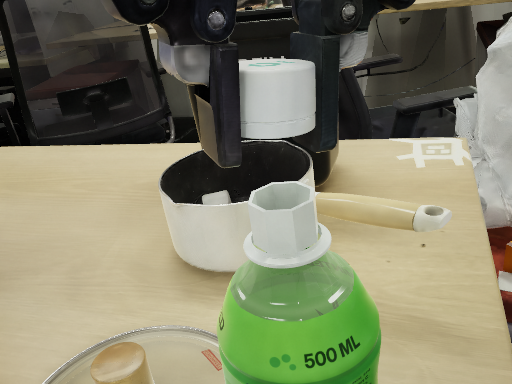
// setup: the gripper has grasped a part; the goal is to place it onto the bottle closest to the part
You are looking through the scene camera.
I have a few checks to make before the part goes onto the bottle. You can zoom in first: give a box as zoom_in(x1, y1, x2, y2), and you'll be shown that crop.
zoom_in(160, 30, 370, 240)
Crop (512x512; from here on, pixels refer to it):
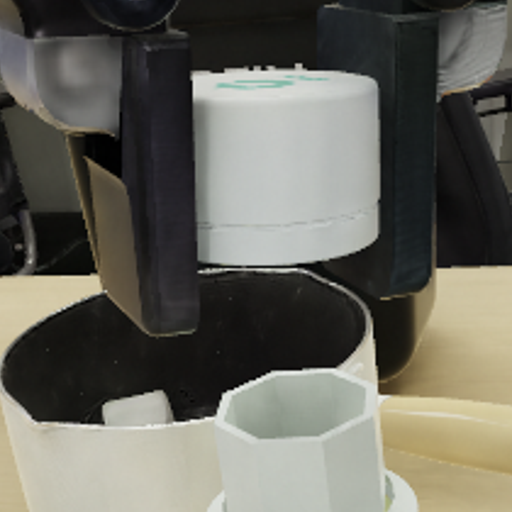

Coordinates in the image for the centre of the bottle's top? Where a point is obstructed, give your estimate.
(295, 404)

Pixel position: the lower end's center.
(268, 238)

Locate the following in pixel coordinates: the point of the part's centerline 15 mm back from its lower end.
(265, 126)

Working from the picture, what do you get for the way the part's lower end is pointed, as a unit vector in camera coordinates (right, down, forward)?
[0.04, 0.93, 0.36]

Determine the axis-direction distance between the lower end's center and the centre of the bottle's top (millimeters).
25.5

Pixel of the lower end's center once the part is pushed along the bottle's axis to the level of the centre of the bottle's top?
(288, 404)

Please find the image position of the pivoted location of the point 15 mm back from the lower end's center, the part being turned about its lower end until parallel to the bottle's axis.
(254, 129)

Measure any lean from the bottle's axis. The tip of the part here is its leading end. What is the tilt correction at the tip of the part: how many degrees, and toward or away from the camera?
5° away from the camera

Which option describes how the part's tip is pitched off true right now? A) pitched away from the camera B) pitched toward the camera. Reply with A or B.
B
